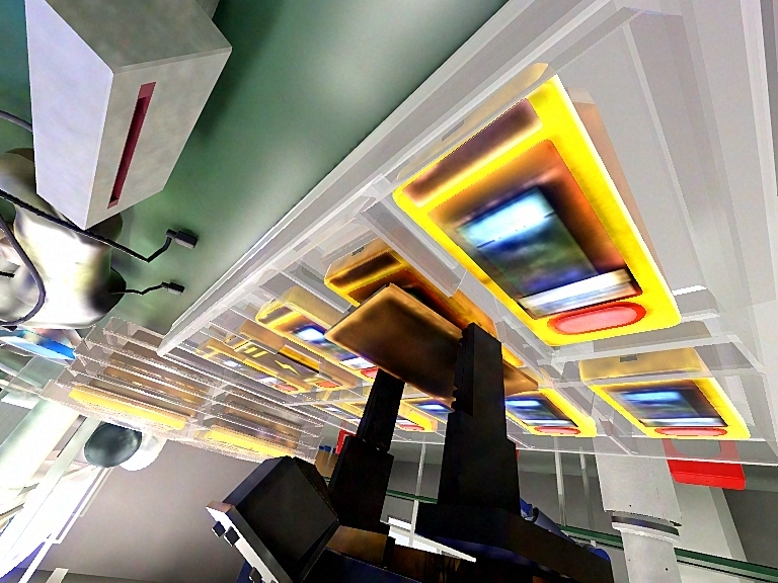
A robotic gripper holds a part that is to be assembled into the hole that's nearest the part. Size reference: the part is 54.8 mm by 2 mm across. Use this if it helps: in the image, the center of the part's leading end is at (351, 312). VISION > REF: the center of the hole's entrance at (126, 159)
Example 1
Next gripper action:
Swing the part's rear end 14.2 degrees down in the image and 5.5 degrees away from the camera, pivoting on its leading end. Roll it 3.1 degrees counterclockwise, as seen from its rear end. Shift the part 17.1 mm down in the image and 1.5 mm away from the camera. Then guide it straight in.
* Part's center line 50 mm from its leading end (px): (438, 365)
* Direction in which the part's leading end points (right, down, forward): [-0.78, -0.52, -0.33]
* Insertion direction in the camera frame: [-0.60, -0.71, -0.38]
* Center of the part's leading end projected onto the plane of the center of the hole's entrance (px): (172, 124)
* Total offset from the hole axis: 17.2 mm
